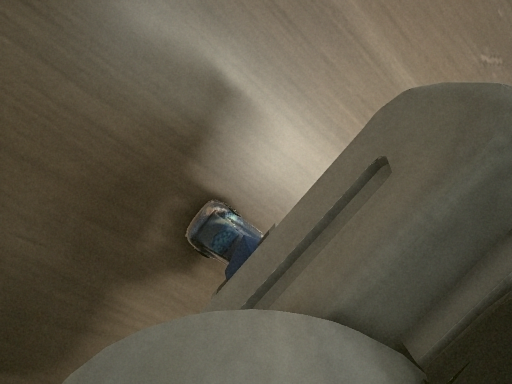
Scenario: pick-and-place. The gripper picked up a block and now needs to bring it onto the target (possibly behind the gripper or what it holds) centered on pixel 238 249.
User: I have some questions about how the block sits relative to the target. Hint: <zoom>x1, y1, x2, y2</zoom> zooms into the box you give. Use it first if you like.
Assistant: <zoom>200, 190, 300, 290</zoom>
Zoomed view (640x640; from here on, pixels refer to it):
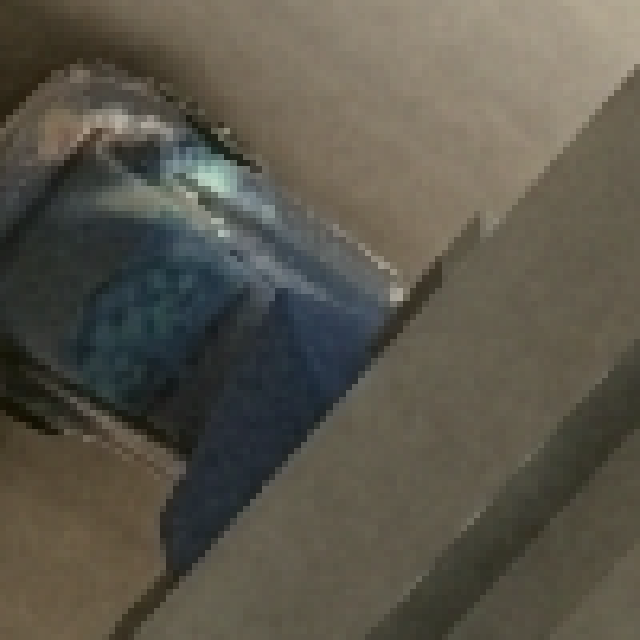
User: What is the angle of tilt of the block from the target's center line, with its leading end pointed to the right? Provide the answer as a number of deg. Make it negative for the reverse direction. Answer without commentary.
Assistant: 7
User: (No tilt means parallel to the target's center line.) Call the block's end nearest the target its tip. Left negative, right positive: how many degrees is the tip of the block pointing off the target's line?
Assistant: 7°
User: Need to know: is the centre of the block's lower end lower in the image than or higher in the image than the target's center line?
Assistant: Lower
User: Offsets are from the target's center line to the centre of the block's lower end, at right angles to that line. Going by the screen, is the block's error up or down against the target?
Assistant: The error is down on the screen.
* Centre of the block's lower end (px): (342, 446)
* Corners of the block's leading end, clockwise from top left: (278, 281), (527, 373), (401, 600), (154, 520)
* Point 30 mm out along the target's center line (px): (347, 532)
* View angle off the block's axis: 33°
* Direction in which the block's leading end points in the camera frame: [-0.19, -0.33, 0.92]
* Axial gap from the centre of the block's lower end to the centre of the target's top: 12.1 mm
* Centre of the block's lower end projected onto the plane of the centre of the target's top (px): (303, 391)
